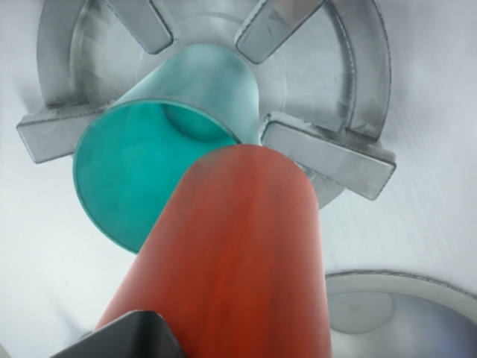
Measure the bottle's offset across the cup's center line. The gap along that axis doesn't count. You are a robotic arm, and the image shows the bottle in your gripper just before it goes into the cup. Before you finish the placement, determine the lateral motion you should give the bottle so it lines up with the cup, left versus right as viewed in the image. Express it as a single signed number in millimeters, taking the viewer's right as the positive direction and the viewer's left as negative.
-20.7 mm

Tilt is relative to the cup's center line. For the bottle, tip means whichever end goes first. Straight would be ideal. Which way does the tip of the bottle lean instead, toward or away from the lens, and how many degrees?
Away from the lens, 8°

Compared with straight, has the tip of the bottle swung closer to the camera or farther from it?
farther
